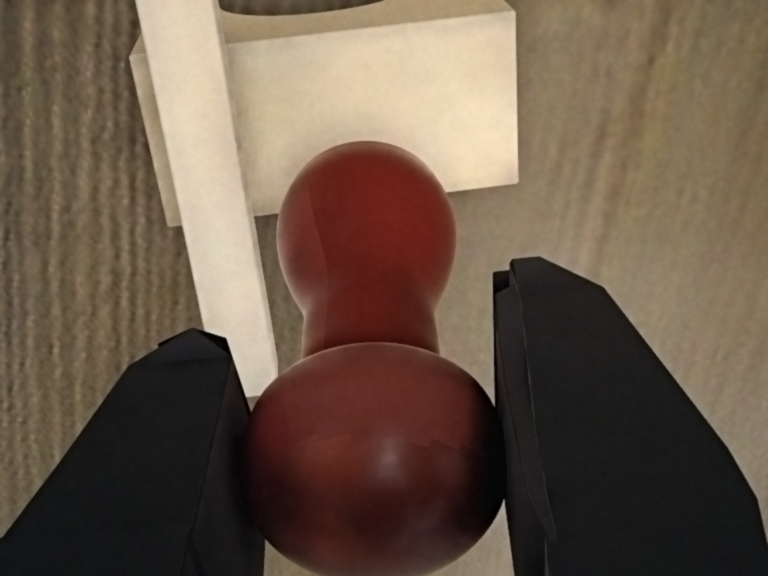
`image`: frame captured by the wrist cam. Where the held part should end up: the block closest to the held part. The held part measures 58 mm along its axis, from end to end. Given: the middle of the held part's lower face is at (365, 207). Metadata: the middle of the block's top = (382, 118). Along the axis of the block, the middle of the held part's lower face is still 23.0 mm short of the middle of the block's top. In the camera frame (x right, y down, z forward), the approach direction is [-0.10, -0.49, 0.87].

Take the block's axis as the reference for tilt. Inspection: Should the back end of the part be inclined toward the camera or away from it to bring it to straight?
The back end should be inclined 8° toward the camera.
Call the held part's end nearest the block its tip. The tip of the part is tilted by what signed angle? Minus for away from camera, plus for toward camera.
+8°
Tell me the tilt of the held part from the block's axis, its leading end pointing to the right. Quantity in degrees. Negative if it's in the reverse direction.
6
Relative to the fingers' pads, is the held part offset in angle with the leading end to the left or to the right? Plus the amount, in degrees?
Left, 1°
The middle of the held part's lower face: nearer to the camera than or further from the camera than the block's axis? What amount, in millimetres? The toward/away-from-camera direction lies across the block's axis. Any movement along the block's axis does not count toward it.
Further, 4 mm
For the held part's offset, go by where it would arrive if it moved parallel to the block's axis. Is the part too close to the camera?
No.
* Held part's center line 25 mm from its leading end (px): (369, 321)
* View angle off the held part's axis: 34°
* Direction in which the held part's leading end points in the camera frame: [-0.03, -0.62, 0.78]
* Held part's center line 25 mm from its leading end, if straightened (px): (383, 293)
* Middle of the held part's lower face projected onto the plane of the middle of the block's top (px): (353, 150)
